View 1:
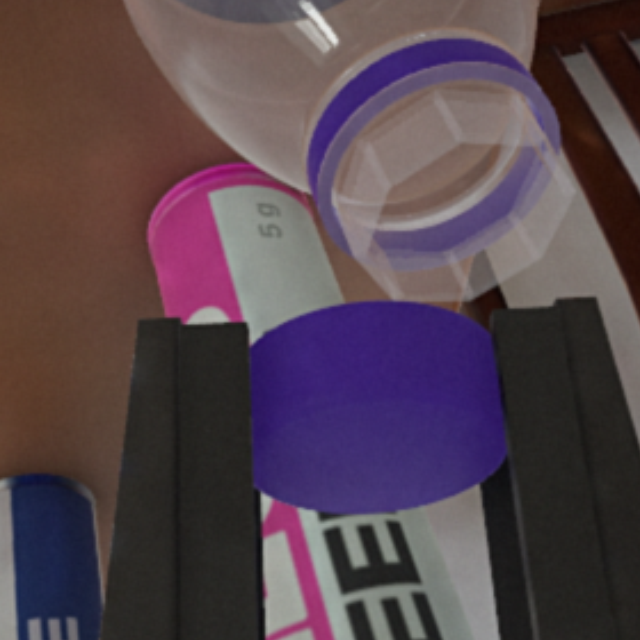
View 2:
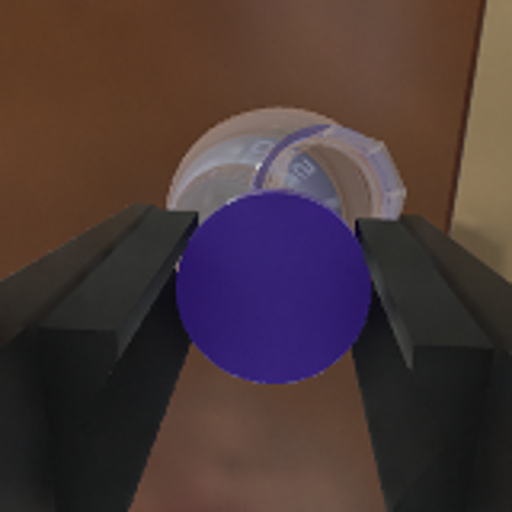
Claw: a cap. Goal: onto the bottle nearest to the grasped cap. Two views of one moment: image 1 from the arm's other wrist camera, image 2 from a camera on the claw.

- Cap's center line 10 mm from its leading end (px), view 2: (273, 290)
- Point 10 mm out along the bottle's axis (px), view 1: (497, 282)
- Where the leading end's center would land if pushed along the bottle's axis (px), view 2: (268, 278)
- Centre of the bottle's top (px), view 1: (466, 224)
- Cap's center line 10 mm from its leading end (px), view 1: (375, 449)
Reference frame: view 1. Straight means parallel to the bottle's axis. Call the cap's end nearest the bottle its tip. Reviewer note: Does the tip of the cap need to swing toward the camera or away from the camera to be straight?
The tip needs to swing 4° away from the camera.
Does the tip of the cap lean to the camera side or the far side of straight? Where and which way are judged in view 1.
It leans to the camera side, by 4°.
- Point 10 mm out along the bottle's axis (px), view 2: (356, 191)
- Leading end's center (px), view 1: (368, 376)
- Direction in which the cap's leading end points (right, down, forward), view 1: [-0.07, -0.83, 0.55]
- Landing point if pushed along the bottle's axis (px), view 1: (354, 339)
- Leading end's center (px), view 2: (274, 280)
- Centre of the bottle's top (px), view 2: (340, 196)
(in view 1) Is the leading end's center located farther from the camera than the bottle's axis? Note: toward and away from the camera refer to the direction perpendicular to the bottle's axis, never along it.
Yes
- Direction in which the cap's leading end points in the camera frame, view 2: [0.02, -0.18, 0.98]
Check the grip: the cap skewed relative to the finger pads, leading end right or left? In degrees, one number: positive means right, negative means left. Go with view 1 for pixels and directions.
0
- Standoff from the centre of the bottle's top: 6.3 mm
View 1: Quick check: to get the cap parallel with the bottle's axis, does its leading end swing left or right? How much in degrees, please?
14° left
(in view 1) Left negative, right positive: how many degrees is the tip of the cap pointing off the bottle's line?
14°
